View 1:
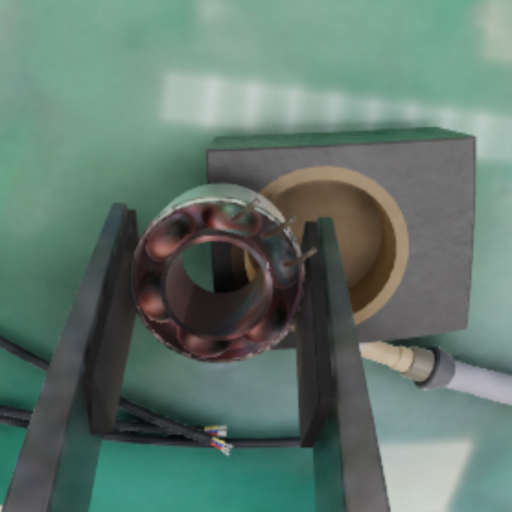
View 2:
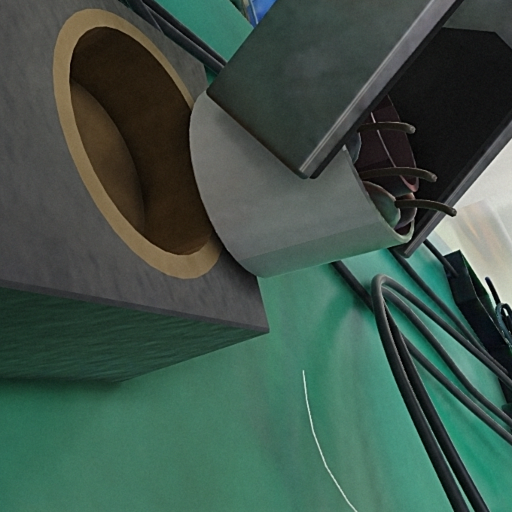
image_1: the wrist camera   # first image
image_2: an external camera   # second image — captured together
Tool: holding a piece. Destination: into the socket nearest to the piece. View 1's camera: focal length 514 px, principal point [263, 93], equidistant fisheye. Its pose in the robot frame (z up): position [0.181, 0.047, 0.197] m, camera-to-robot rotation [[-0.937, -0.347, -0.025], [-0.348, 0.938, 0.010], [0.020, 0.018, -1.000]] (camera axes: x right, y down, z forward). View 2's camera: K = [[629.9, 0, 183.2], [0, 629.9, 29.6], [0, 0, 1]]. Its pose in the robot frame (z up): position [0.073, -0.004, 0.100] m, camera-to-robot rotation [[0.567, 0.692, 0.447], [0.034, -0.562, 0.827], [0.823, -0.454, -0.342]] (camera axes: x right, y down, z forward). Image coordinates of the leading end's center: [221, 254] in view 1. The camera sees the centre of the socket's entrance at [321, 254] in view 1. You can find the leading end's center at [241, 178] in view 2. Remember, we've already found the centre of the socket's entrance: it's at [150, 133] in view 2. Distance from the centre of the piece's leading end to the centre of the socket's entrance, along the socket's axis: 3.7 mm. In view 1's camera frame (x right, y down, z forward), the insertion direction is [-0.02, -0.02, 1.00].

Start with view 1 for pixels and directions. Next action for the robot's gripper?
Tilt the piece's back end 2 degrees left and 5 degrees away from the camera, pivoting on its leading end. Move the piece 31.3 mm right and 5.2 mm away from the camera. Then push it straight in.
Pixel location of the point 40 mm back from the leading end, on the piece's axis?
[215, 293]
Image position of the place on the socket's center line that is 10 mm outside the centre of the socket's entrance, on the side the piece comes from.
[326, 265]
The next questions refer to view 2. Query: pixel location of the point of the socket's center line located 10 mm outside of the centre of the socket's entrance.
[190, 113]
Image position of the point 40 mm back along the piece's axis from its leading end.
[404, 123]
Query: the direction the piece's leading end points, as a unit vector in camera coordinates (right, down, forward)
[-0.82, 0.39, 0.42]
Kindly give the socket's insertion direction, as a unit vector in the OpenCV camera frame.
[-0.82, 0.45, 0.34]
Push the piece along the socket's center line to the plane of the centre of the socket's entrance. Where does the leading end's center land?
[228, 184]
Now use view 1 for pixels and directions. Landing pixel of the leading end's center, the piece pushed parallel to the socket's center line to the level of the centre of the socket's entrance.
[222, 250]
